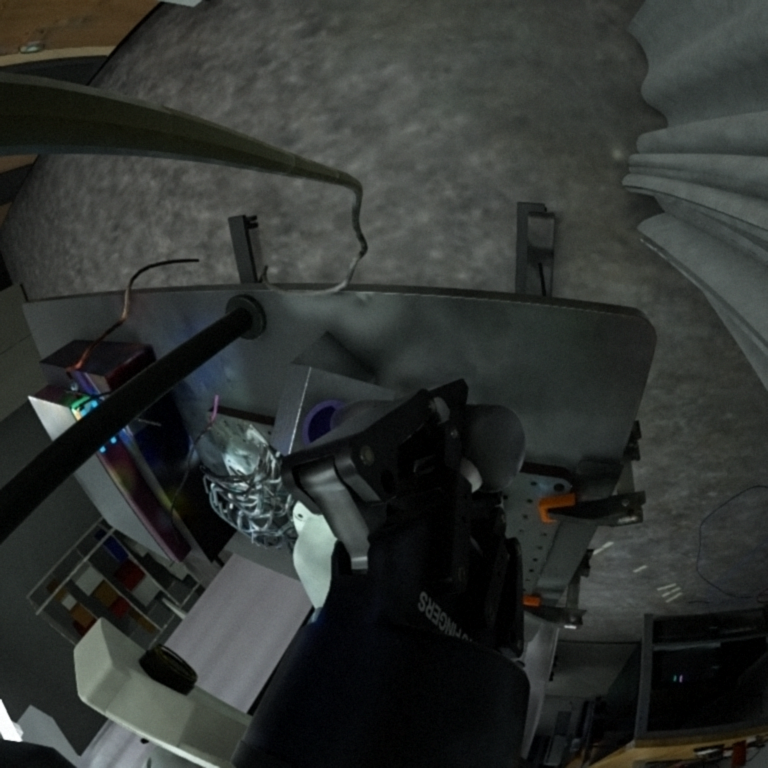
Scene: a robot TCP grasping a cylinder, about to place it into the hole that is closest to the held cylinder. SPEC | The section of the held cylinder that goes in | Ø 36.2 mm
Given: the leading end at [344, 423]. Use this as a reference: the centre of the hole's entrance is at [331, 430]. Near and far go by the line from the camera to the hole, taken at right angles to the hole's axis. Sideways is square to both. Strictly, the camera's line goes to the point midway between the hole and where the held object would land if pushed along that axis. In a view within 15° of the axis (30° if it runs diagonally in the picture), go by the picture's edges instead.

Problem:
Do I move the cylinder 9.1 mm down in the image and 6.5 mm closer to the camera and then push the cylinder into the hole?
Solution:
No. Swing the cylinder's back end 5 degrees down in the image, pivoting on its leading end. Then make that move, and guide it straight in.
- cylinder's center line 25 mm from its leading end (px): [360, 426]
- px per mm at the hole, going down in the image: 1.3
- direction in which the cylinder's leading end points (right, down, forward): [-0.55, -0.01, 0.84]
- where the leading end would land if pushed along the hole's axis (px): [342, 422]
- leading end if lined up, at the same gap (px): [332, 431]
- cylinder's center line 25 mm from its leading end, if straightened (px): [360, 429]
